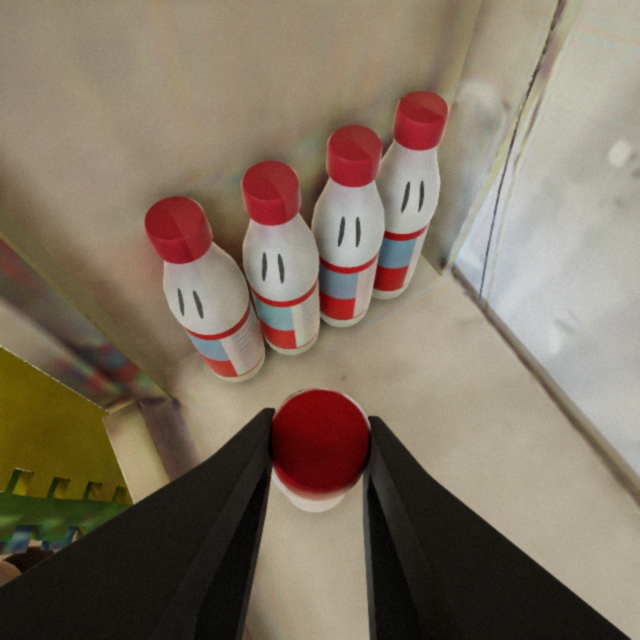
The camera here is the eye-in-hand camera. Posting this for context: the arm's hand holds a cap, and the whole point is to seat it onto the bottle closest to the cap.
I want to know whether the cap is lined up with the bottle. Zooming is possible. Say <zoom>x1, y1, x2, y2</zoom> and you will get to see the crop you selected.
<zoom>150, 340, 450, 640</zoom>
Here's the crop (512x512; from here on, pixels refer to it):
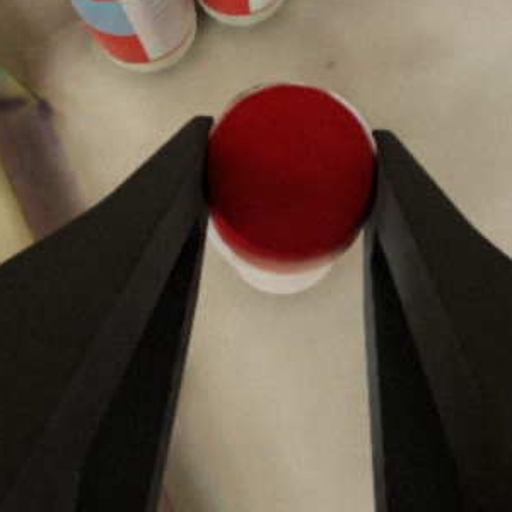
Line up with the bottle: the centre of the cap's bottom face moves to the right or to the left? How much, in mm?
left, 3 mm
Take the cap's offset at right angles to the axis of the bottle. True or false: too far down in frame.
True
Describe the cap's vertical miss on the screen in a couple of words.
Too far down
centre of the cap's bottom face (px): x=288, y=185
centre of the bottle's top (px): x=272, y=137
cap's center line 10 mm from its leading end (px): x=290, y=172
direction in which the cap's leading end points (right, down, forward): [-0.02, 0.45, 0.89]
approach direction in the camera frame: [0.00, 0.45, 0.89]
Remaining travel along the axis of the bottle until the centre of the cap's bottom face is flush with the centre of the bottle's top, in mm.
Unclear when looking along the axis: roughly 17 to 32 mm. A look from the side would settle it.
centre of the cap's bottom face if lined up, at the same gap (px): x=269, y=103
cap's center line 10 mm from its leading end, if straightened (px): x=288, y=172
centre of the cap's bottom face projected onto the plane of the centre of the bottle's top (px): x=289, y=208
